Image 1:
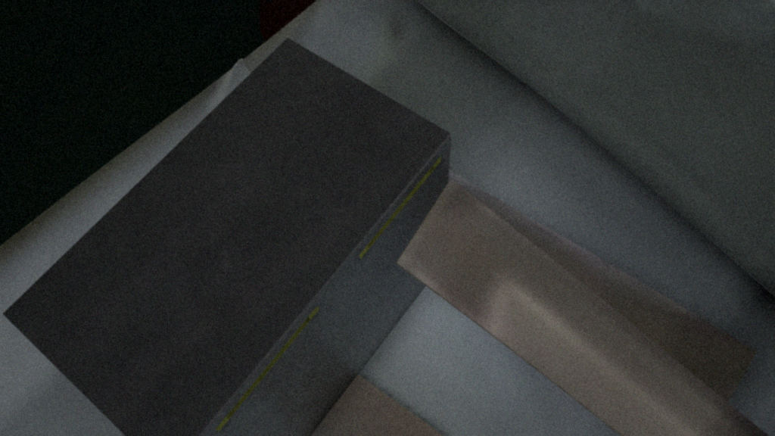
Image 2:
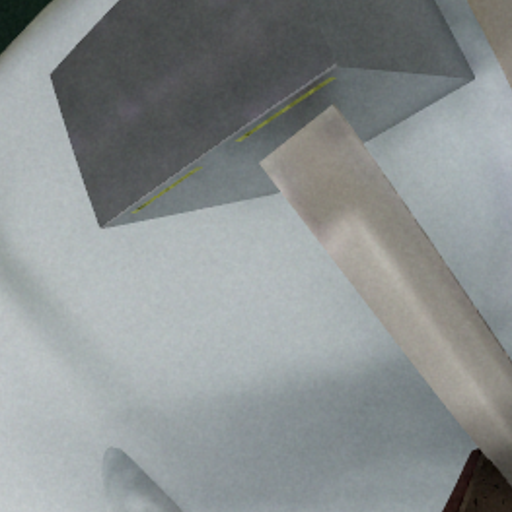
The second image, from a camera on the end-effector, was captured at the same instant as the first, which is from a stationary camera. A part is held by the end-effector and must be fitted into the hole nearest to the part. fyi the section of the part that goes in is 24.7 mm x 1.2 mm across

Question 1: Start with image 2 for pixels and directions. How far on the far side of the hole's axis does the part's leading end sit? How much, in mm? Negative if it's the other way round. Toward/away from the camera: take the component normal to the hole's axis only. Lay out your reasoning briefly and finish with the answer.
Image 2: leading end at [293, 132], hole at [282, 111]
Image 1: leading end at [421, 218], hole at [401, 206]
Let g be the gap along the axis, d the offset away from image 2's camera, and s the offset to the right in image 2
s ≈ 0.3 mm
In image 2 it looks 5.4 mm out along the axis: 0.96 g + 0.27 d = 5.4
In image 1 it looks -0.2 mm across the axis (down is positive): 0.8 d - 0.59 s = -0.2
Solving: g = 5.6 mm, d = 0.0 mm
Answer: 0.0
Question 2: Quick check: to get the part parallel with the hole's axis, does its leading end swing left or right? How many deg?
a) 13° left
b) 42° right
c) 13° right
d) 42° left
c
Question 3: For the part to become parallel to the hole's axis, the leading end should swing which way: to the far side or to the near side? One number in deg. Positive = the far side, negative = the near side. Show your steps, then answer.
If it were straight, the part would be seen about 77° from end-on
It's seen about 91° from end-on
Its tail end leans 91 - 77 = 14° to the far side, so its leading end points to the near side
Answer: 14
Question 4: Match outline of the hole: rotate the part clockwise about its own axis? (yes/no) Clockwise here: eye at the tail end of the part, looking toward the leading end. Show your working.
Across its leading end, its midline runs from [257, 158] to [333, 103]
Matched to the hole, that would run from [257, 157] to [332, 104]
So it's rolled about 2° clockwise
Answer: No
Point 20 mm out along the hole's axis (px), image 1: [473, 252]
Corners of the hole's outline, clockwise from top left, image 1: [433, 165], [433, 169], [368, 248], [367, 245]
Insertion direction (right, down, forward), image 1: [-0.79, -0.53, 0.30]
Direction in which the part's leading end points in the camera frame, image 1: [-0.80, -0.61, -0.02]
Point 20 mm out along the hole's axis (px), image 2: [317, 189]
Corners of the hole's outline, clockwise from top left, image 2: [242, 136], [321, 83], [326, 83], [248, 135]
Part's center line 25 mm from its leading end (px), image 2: [357, 218]
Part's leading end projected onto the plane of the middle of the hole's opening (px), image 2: [283, 110]
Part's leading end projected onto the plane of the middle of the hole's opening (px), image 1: [402, 205]
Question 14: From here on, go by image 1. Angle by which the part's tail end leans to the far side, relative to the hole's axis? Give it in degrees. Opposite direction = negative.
19
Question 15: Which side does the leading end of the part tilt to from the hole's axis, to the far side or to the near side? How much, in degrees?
Near side, 19°
